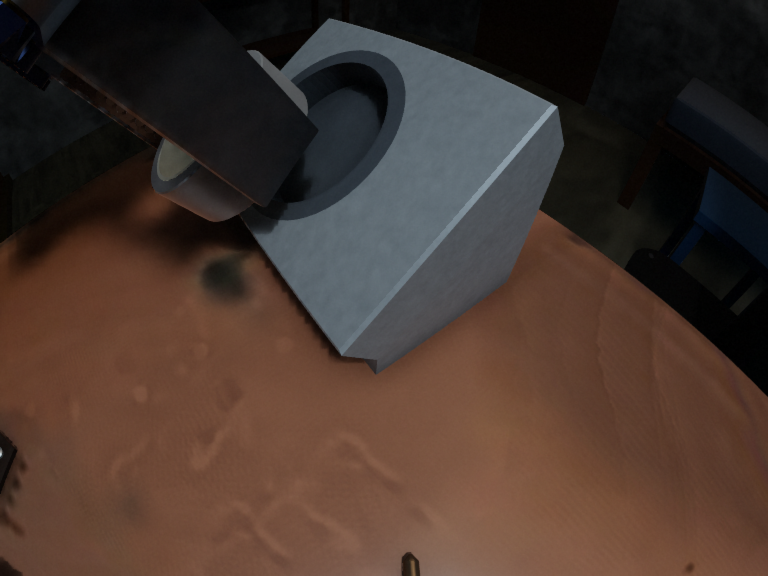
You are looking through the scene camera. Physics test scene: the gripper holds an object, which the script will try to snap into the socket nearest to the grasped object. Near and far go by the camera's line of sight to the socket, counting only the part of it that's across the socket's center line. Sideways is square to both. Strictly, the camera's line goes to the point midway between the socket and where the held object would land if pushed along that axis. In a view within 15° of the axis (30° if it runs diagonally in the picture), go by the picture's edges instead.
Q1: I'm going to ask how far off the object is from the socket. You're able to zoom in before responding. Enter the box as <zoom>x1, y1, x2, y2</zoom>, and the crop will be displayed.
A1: <zoom>80, 30, 440, 390</zoom>
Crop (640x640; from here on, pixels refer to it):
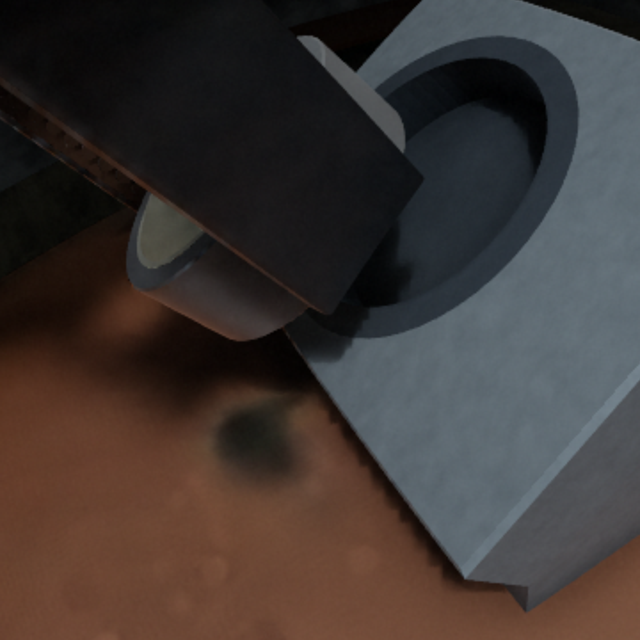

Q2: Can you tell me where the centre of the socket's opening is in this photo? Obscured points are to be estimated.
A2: (414, 171)

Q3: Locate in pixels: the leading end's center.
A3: (297, 213)

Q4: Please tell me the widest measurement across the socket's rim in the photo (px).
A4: 296 px

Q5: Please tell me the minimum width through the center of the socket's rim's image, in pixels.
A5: 177 px

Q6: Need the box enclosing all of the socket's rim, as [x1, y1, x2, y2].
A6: [308, 57, 547, 307]

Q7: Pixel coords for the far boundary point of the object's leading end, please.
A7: (258, 178)

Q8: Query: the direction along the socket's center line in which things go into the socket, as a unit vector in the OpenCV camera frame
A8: [0.47, 0.21, 0.86]

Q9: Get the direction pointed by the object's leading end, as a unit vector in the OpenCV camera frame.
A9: [0.49, 0.30, 0.82]

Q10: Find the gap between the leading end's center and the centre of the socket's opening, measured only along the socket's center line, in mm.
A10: 7.0 mm

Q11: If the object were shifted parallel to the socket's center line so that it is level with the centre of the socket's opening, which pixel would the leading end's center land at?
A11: (326, 232)

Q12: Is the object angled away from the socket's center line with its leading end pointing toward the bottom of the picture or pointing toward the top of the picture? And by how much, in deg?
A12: down, 2.6°

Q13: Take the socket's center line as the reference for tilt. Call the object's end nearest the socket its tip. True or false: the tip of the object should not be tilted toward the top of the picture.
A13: False

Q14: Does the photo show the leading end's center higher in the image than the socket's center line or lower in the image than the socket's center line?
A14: lower

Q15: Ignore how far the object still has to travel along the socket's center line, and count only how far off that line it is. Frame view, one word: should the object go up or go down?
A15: up

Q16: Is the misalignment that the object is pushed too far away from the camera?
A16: Yes

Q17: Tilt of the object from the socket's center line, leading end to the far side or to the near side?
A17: near side

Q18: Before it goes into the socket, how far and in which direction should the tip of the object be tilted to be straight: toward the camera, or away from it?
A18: 4.7° away from the camera
